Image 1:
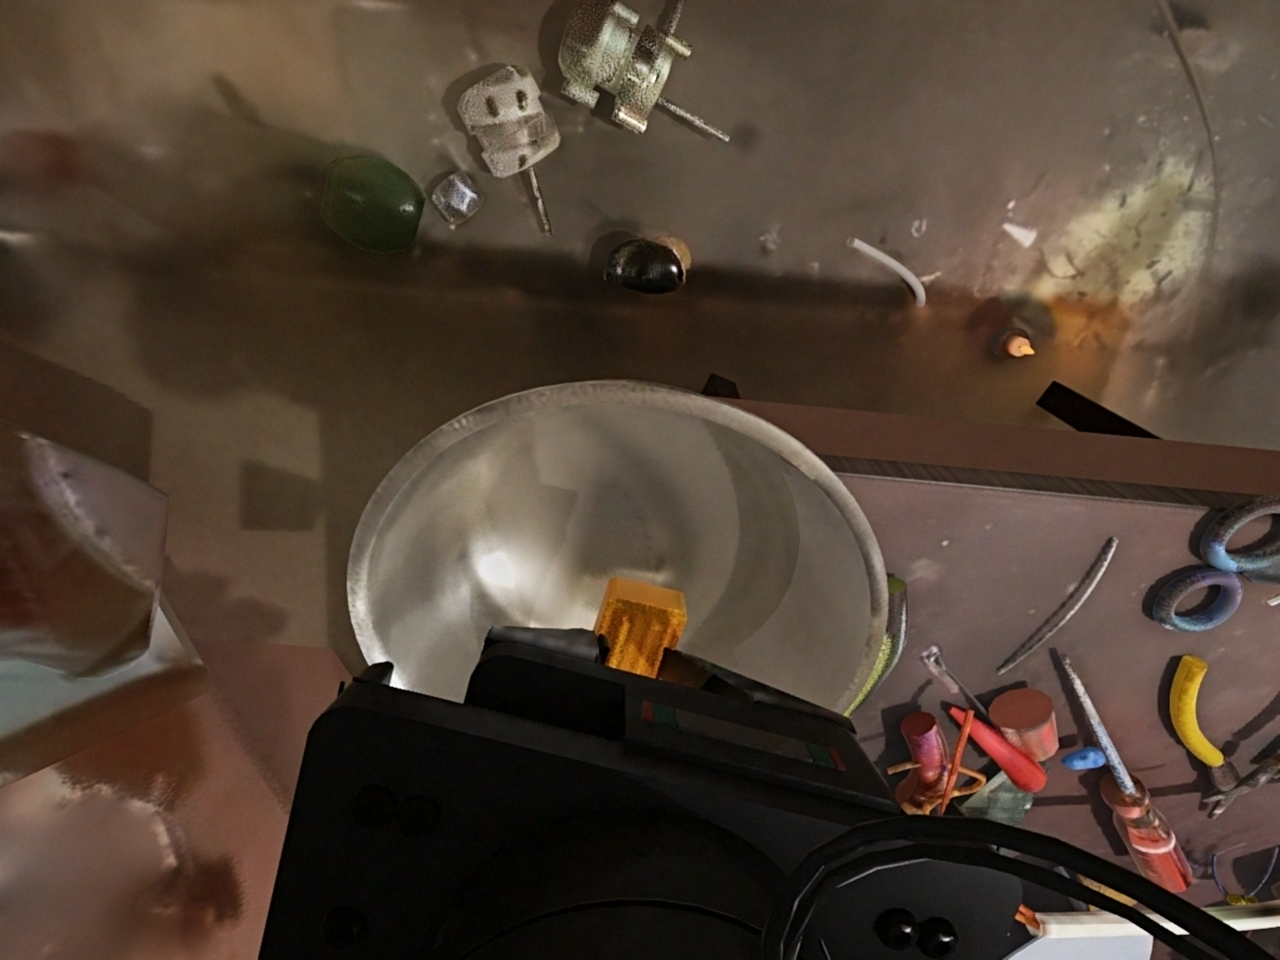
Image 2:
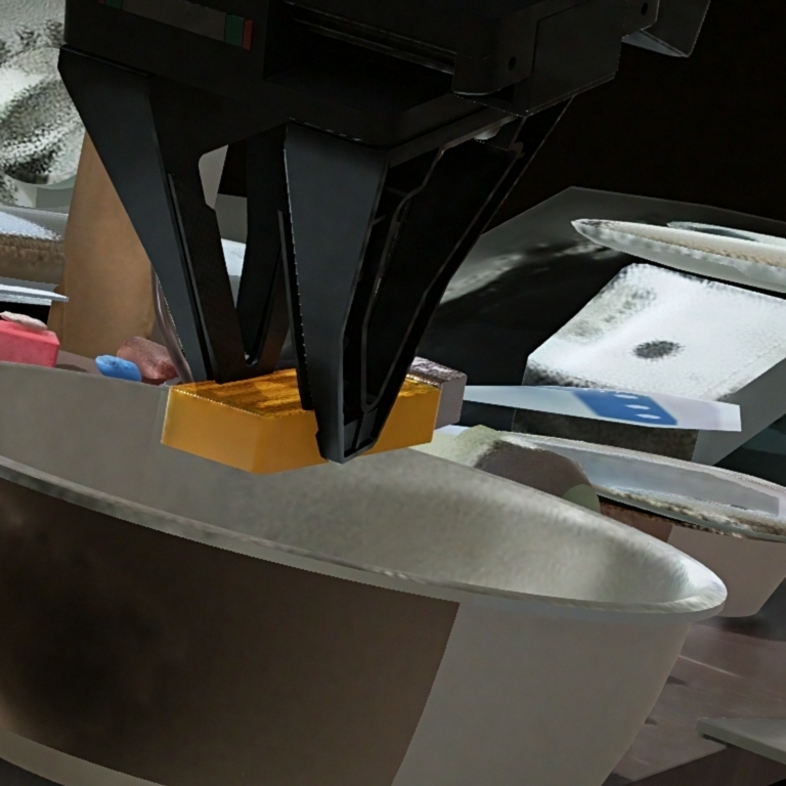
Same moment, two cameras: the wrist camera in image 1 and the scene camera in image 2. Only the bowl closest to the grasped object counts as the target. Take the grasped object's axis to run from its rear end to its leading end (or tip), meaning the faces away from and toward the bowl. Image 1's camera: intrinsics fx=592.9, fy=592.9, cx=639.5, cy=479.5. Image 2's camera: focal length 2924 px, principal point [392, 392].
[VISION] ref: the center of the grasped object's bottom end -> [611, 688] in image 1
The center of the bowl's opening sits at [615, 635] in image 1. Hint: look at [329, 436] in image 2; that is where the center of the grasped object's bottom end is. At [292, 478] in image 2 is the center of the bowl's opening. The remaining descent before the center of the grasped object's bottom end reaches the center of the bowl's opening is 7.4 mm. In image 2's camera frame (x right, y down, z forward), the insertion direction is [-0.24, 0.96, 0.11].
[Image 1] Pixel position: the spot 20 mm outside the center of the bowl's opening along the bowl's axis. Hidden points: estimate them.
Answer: [611, 683]
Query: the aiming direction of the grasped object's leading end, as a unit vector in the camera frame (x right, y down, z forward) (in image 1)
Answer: [-0.02, -0.38, 0.92]
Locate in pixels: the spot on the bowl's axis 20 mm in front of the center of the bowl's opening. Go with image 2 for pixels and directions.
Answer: [316, 377]
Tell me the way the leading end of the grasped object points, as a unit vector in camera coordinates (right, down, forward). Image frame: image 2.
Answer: [-0.17, 0.96, 0.20]
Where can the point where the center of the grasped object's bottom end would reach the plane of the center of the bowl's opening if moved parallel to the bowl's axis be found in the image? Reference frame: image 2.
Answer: [320, 472]
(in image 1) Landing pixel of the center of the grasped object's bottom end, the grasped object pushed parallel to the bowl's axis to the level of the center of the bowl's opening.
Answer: [612, 671]
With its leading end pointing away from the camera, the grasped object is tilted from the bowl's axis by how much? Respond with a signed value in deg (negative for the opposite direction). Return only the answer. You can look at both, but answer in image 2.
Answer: 5
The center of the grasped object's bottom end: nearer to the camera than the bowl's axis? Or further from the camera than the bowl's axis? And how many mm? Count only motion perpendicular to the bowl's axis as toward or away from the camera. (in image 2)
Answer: Further, 15.4 mm
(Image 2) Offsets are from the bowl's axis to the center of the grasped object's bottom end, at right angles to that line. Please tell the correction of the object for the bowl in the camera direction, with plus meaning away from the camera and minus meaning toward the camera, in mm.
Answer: -15.4 mm
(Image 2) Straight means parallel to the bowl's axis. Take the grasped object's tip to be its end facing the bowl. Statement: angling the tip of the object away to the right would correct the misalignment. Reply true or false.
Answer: false
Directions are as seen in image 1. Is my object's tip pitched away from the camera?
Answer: Yes.
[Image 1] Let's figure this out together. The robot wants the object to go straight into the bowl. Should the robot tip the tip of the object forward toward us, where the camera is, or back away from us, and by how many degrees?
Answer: Forward toward us, 6 degrees.
